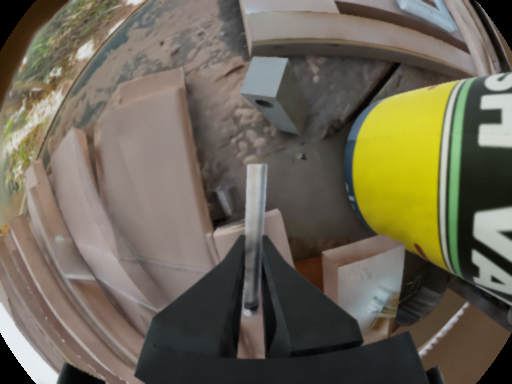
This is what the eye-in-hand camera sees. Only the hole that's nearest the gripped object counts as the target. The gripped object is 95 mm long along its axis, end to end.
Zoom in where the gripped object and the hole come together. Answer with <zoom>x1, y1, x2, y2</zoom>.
<zoom>150, 40, 360, 250</zoom>
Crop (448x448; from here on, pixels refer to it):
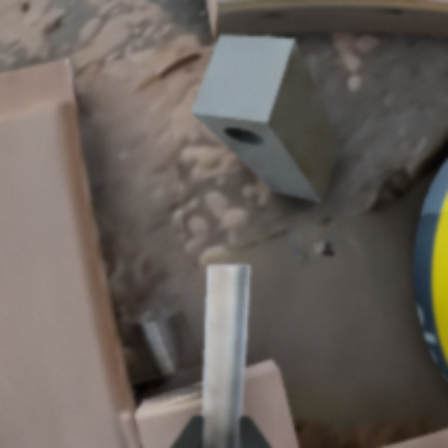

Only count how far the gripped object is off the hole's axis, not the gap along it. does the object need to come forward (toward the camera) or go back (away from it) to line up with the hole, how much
back, 12.1 mm

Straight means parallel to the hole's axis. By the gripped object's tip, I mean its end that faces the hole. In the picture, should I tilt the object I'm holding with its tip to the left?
No

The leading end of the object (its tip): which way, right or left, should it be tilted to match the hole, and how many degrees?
Right, 15°
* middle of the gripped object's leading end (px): (229, 263)
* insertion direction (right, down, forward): [0.29, -0.95, -0.12]
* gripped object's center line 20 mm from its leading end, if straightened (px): (205, 339)
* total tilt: 15 degrees
